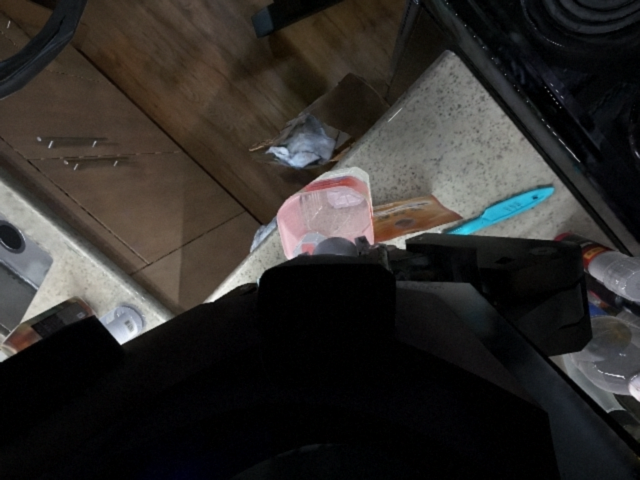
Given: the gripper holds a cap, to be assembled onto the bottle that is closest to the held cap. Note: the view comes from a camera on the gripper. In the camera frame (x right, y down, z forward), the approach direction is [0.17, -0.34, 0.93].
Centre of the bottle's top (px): [310, 258]
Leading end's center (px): [335, 260]
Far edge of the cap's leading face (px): [327, 281]
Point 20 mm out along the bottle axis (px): [304, 270]
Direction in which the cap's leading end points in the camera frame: [0.01, -0.34, 0.94]
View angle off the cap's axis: 24°
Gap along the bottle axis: 16.9 mm
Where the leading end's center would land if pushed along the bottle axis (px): [338, 250]
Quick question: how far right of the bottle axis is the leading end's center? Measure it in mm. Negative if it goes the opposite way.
17.1
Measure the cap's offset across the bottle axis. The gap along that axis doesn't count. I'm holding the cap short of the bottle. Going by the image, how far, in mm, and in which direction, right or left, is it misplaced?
17.1 mm, right
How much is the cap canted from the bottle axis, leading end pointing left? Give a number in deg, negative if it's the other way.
8
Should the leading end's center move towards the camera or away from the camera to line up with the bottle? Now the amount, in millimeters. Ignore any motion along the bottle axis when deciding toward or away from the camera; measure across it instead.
Away, 13.7 mm
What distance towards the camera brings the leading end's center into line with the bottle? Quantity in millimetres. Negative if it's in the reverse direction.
-13.7
